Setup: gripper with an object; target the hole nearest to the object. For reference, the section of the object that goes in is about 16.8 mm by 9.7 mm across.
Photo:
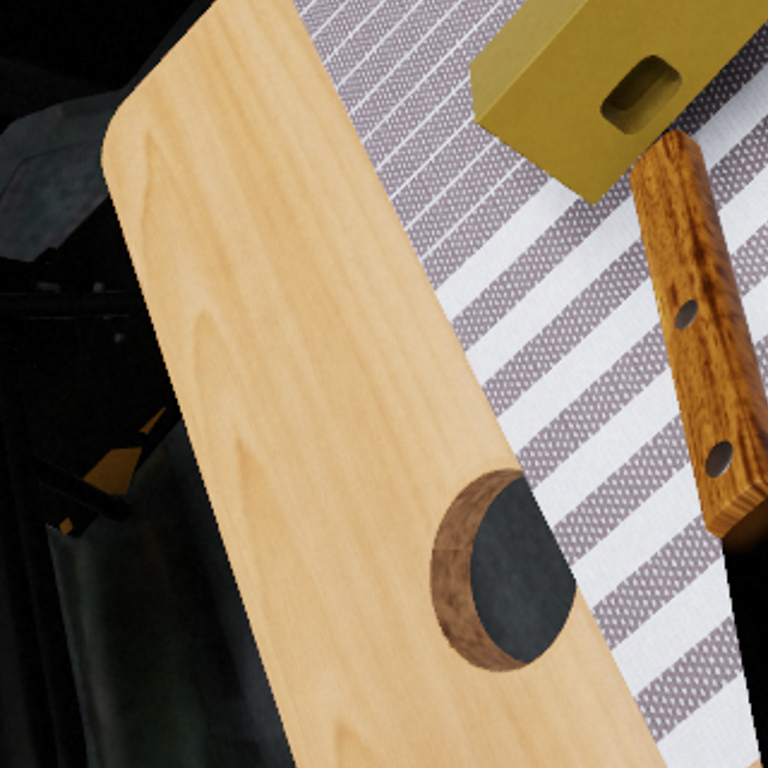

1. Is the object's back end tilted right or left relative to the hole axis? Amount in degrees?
Left, 5 degrees

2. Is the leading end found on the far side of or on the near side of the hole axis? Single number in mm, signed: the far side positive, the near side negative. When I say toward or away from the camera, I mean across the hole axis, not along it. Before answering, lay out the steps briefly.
Leading end at x=662, y=155, hole at x=641, y=95
Gap along the axis ≈ 18.6 mm
Pushed straight in, it lands at x=648, y=120
Its miss has a component of 25.5 px to the far side
Scale that way ≈ 3.82 px/mm
Offset = 25.5 / 3.82 = 6.7 mm
So: 6.7

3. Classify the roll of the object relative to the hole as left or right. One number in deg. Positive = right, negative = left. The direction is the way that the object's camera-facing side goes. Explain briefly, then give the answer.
Across its leading end, its midline runs from x=641, y=176 to x=684, y=133
Matched to the hole, that would run from x=640, y=176 to x=685, y=133
So it's rolled about 1° left
So: -1

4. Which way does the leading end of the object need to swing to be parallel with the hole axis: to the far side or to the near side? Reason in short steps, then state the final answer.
If it were straight, the object would be seen about 29° from end-on
It's seen about 34° from end-on
Its back end leans 34 - 29 = 5° to the far side, so its leading end points to the near side
So: Far side

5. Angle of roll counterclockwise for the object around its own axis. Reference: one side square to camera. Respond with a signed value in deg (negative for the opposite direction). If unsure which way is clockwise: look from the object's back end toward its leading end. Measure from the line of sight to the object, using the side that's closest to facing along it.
35

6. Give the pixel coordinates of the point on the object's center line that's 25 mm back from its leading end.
x=679, y=221

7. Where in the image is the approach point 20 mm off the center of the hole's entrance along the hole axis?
x=656, y=131

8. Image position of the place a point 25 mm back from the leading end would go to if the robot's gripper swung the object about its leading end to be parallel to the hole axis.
x=685, y=210
